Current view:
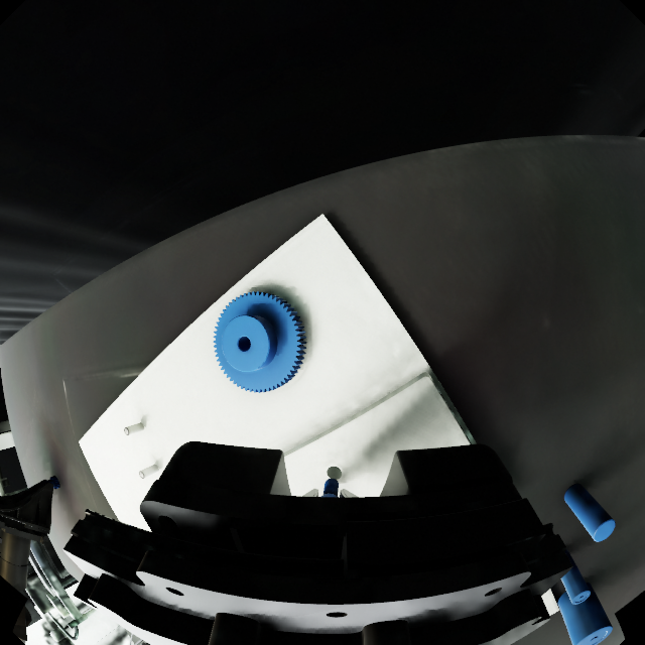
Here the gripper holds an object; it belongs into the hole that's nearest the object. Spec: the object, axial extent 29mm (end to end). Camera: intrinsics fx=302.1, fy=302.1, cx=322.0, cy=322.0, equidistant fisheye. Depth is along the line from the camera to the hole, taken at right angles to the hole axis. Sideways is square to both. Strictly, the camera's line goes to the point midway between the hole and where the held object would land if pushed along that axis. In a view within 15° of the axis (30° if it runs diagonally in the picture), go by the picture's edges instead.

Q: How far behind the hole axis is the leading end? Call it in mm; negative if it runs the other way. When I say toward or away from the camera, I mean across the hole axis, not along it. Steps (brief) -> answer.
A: Leading end at x=331, y=483, hole at x=334, y=473
Gap along the axis ≈ 3.5 mm
Pushed straight in, it lands at x=333, y=481
Its miss has a component of 7.5 px away from the viewer
Scale that way ≈ 1.41 px/mm
Offset = 7.5 / 1.41 = 5.3 mm
So: 5.3
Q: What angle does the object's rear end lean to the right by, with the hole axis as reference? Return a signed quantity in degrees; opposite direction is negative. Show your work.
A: Leading end at x=331, y=483
10 mm back along its center line: x=330, y=492
If it were straight, that would be at x=326, y=492
The difference has a component of 3.6 px to the right
At about 1.8 px/mm, that's 3.6 / 1.8 = 2.0 mm
Its rear end leans asin(2.0 / 10) = 12° that way, so its leading end points to the left
So: 12
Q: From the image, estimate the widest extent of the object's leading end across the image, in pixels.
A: 14 px
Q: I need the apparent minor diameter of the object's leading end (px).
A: 11 px
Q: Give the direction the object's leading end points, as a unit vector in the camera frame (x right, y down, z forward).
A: [0.08, -0.01, 1.00]
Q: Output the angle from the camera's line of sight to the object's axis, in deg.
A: 31°
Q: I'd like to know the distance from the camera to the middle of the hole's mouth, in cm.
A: 18.3 cm
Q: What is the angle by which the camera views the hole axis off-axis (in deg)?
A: 31°
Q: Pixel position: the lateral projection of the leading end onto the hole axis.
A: x=332, y=475
